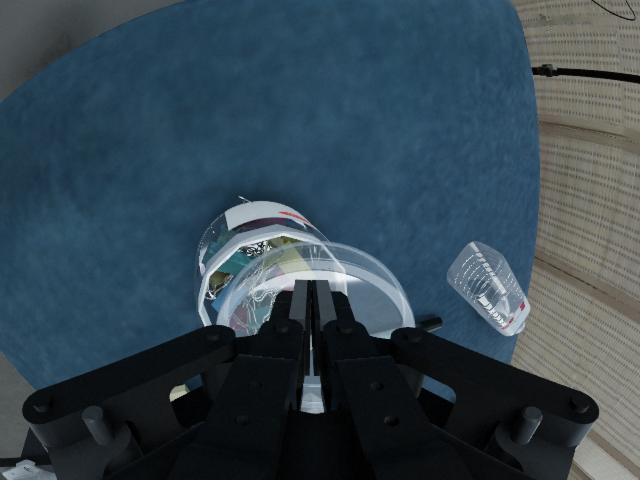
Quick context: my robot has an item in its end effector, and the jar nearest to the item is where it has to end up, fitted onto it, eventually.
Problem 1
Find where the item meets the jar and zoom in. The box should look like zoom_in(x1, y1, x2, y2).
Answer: zoom_in(130, 140, 430, 440)
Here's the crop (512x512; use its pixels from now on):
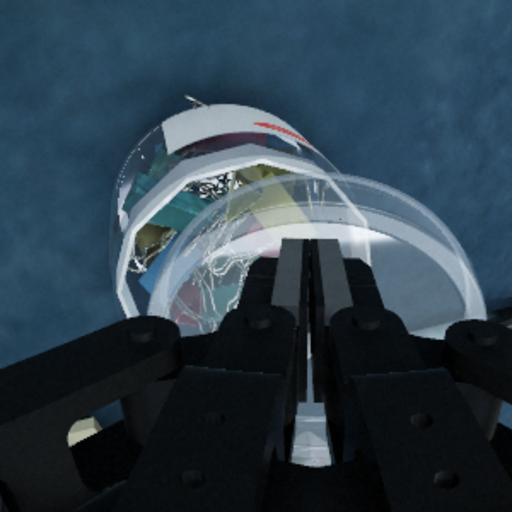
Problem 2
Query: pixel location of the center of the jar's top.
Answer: [251, 285]
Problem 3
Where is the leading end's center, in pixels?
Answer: [316, 319]
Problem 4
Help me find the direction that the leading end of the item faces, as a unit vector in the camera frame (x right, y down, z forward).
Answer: [-0.01, -0.36, 0.93]
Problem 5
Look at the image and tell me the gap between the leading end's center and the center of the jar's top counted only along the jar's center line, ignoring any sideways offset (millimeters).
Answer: 23.6 mm
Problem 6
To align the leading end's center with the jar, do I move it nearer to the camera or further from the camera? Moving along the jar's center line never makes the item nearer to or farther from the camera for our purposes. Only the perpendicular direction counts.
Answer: nearer
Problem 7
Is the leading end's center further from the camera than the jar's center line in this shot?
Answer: yes
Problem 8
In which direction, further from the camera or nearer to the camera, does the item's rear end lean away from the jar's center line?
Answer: nearer
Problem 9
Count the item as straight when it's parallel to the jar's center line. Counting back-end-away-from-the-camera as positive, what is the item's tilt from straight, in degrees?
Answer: -7 degrees
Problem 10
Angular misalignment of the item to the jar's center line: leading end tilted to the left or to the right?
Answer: right
